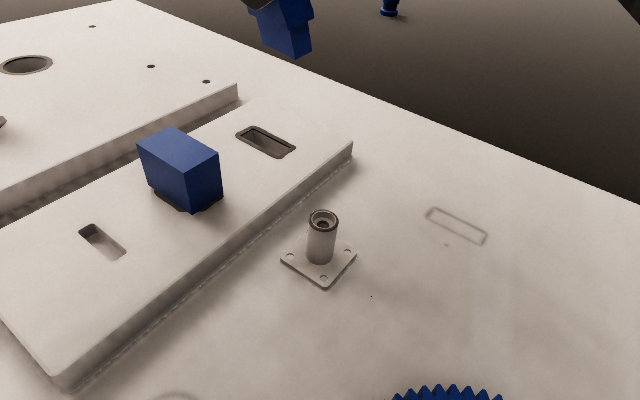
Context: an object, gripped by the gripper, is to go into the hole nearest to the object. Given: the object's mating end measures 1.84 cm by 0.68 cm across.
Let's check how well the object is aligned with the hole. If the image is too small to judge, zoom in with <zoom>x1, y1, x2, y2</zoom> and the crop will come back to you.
<zoom>200, 0, 440, 240</zoom>
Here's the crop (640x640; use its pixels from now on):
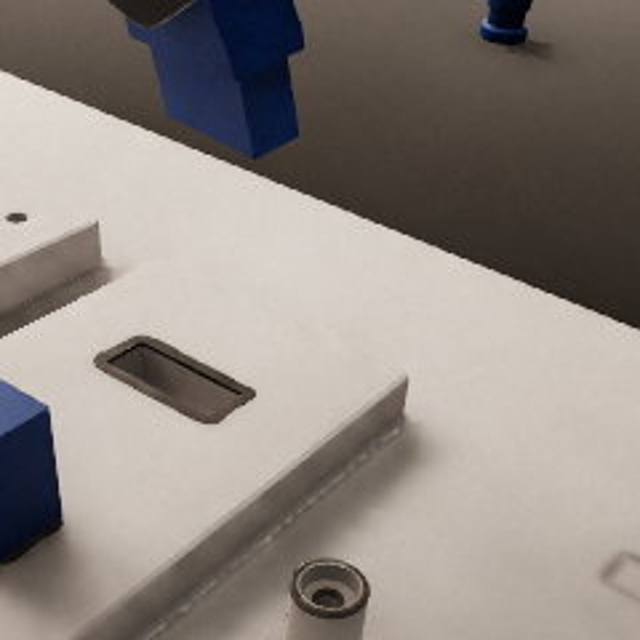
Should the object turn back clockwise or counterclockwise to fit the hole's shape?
counterclockwise
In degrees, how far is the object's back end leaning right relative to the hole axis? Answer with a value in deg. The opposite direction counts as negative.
-13
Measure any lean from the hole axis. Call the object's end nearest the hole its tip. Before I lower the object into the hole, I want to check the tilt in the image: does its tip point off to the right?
Yes
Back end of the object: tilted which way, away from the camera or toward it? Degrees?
Toward the camera, 3°
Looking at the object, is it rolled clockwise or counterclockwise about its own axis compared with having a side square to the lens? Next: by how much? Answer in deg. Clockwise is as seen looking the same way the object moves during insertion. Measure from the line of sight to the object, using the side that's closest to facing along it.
31° counterclockwise
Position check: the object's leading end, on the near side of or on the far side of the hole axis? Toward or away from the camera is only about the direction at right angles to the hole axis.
Far side
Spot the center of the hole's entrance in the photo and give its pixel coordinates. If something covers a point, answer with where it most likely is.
[173, 377]
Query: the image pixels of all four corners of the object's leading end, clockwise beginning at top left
[166, 115], [210, 94], [300, 136], [254, 159]
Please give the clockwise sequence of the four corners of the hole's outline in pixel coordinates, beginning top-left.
[104, 361], [141, 340], [243, 393], [208, 417]
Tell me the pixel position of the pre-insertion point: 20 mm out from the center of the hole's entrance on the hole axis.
[171, 247]
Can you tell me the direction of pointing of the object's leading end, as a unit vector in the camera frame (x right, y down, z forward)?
[0.13, 0.67, 0.73]
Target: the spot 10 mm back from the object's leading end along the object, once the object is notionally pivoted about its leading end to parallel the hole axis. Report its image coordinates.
[233, 37]
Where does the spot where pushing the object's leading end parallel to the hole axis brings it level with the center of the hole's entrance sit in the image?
[225, 369]
